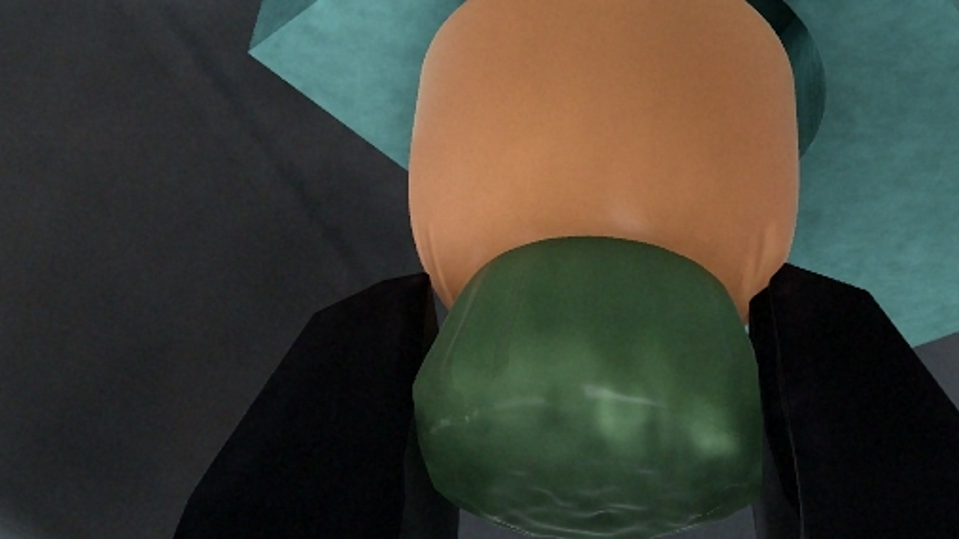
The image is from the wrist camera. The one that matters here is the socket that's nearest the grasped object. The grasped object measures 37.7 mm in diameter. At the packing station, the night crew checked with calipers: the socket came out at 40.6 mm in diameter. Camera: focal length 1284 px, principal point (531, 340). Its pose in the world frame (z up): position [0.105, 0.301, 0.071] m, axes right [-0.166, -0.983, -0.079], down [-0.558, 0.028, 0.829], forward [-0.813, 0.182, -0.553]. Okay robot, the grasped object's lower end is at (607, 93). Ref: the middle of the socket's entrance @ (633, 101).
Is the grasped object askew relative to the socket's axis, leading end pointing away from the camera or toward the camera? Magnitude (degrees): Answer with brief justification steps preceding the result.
If it were straight, the grasped object would be seen about 45° from end-on
It's seen about 49° from end-on
Its tail end leans 49 - 45 = 4° away from the camera, so its leading end points toward the camera
=> 4 deg toward
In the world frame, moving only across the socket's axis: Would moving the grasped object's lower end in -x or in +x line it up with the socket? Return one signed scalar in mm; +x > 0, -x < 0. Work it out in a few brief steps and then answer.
Move right ≈ 2.8 mm, along [-0.15, -0.99, 0.00]
Move away from the camera ≈ 5.8 mm, along [-0.99, 0.15, 0.00]
x: 2.8 × -0.15 + 5.8 × -0.99 = -6.2 mm
=> -6.2
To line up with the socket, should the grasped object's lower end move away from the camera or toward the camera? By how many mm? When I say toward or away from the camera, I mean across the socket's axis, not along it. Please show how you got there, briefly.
Leading end at (607, 93), socket at (633, 101)
Gap along the axis ≈ 4.7 mm
Pushed straight in, it lands at (609, 60)
Its miss has a component of 40.2 px toward the camera
Scale that way ≈ 6.91 px/mm
Offset = 40.2 / 6.91 = 5.8 mm
=> 5.8 mm away
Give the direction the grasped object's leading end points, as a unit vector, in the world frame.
[0.07, 0.00, -1.00]
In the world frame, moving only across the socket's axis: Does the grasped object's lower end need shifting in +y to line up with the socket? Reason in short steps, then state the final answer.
Move right ≈ 2.8 mm, along [-0.15, -0.99, 0.00]
Move away from the camera ≈ 5.8 mm, along [-0.99, 0.15, 0.00]
y: 2.8 × -0.99 + 5.8 × 0.15 = -1.9 mm
=> no
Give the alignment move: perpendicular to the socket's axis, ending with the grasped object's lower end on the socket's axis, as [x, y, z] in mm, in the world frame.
[-6.2, -1.9, 0.0]
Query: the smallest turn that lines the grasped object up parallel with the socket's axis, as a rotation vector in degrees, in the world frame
[0, 4, 0]
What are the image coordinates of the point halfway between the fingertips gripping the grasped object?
(596, 367)
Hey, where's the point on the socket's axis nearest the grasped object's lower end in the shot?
(632, 134)
